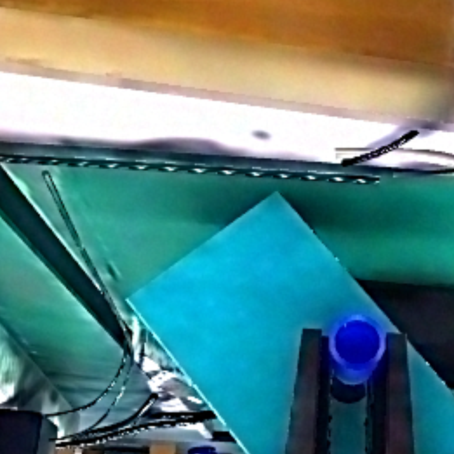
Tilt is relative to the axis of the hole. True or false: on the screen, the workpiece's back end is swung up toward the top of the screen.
False
